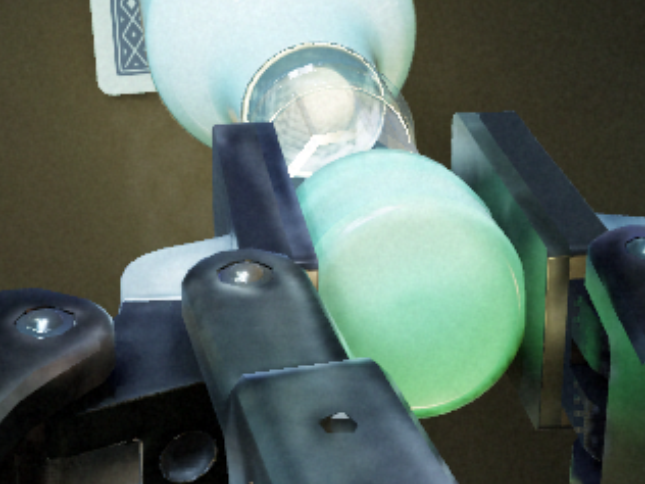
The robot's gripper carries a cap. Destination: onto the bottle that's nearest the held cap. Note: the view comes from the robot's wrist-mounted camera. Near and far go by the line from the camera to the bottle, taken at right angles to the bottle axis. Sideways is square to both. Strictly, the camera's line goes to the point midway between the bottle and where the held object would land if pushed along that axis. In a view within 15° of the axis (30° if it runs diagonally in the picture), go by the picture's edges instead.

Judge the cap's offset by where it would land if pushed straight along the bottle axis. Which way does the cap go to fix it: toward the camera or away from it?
Away from the camera, 1.9 mm.
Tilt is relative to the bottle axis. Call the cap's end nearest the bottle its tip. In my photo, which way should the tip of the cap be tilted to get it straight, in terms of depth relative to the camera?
Toward the camera
